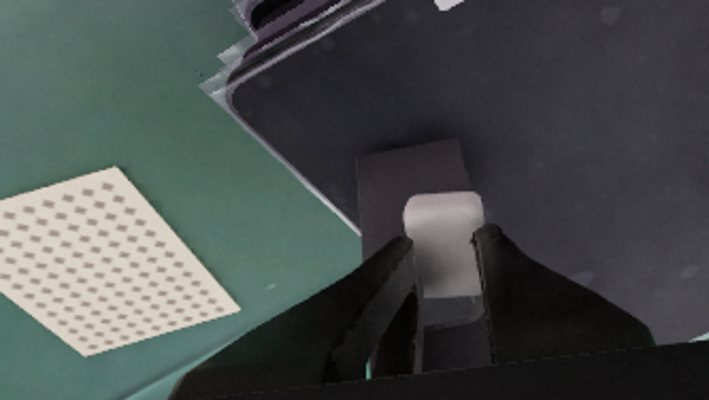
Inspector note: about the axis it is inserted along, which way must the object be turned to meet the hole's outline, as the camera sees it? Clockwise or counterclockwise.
counterclockwise

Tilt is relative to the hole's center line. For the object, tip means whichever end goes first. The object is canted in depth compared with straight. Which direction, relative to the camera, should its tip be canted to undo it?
Away from the camera

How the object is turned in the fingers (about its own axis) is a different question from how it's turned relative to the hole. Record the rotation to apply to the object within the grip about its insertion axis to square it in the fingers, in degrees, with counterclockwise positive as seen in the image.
+6°

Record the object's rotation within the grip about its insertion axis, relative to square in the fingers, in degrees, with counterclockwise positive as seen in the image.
-6°

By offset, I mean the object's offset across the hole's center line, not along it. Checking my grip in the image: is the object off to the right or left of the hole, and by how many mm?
Right, 7 mm

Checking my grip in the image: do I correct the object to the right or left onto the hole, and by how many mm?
Left, 7 mm

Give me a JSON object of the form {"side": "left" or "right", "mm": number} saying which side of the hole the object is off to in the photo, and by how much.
{"side": "right", "mm": 7}
